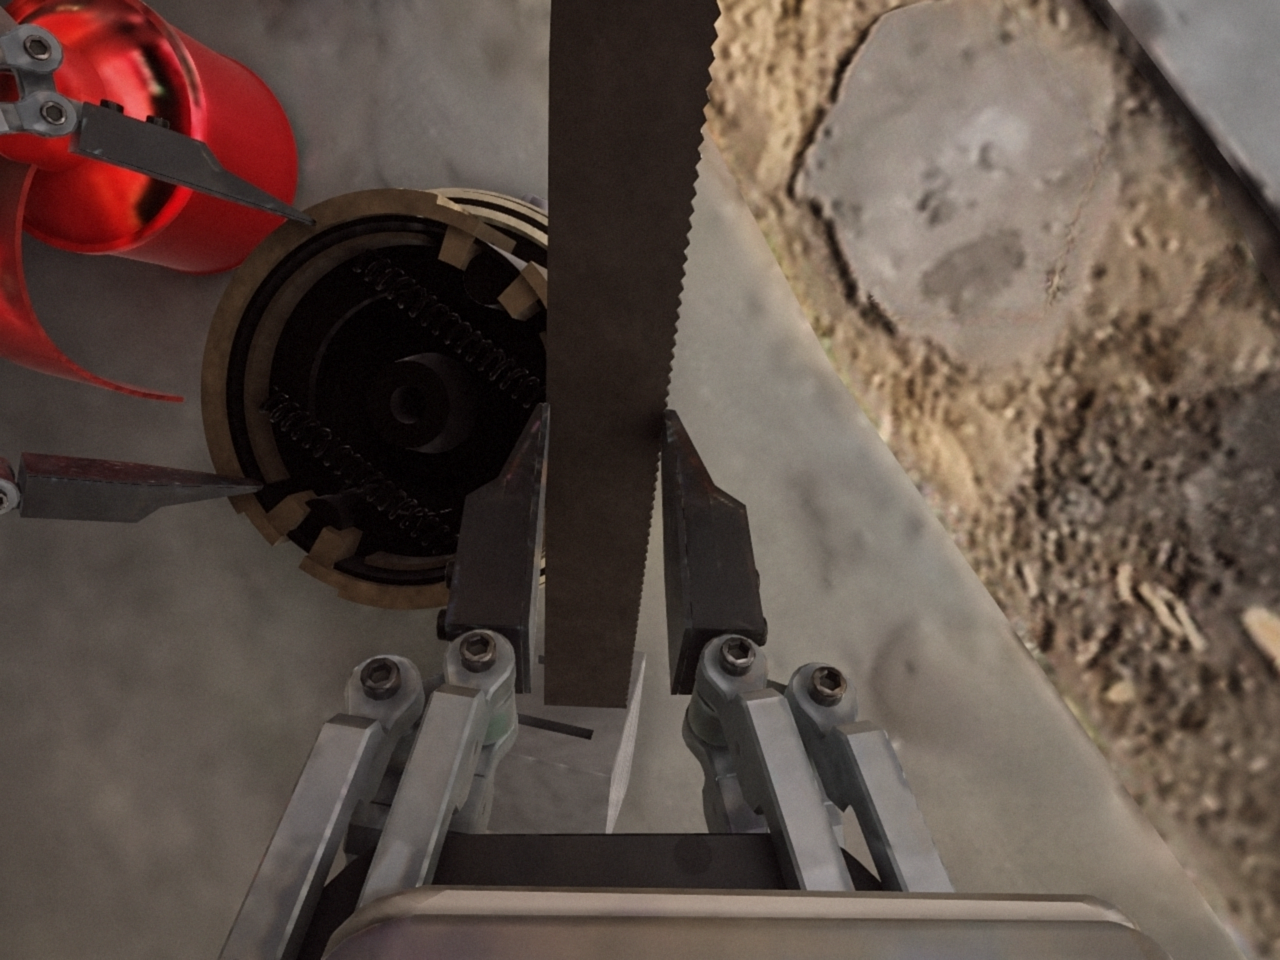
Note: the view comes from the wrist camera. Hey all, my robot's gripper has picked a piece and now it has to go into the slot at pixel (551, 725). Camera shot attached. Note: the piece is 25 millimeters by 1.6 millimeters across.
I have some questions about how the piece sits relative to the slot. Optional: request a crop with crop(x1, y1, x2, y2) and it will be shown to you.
crop(380, 310, 880, 810)
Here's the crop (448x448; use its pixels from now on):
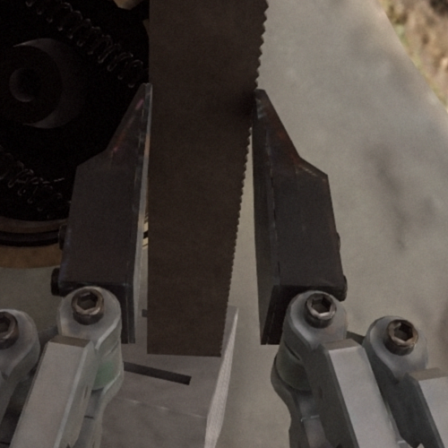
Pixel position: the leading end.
(184, 353)
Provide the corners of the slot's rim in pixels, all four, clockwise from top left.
(119, 360), (191, 376), (188, 385), (115, 368)
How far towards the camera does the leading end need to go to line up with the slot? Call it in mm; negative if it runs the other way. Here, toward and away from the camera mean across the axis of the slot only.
-9.3
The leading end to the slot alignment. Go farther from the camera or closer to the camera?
Farther
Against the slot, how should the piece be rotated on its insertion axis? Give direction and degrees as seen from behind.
Clockwise 12.6°
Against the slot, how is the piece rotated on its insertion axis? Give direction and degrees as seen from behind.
Anticlockwise 12.6°
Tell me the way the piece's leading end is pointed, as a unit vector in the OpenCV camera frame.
[-0.09, 0.73, 0.68]
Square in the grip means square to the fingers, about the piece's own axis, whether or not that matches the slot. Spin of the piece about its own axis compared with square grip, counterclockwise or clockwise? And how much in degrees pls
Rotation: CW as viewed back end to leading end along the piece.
Clockwise, 1.4 degrees
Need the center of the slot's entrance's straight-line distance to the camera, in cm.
27.6 cm
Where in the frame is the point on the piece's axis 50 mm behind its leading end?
(190, 260)
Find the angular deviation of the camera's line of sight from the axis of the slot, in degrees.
40.4 degrees
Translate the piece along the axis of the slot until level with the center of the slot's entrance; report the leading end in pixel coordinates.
(181, 394)
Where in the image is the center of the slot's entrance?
(153, 372)
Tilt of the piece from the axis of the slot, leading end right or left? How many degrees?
Right, 0.3 degrees
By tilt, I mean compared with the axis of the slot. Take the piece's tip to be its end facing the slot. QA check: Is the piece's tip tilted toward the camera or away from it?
The tip is tilted 10.4° away from the camera.
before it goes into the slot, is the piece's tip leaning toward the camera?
no
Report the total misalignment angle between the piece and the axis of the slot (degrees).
10.5 degrees
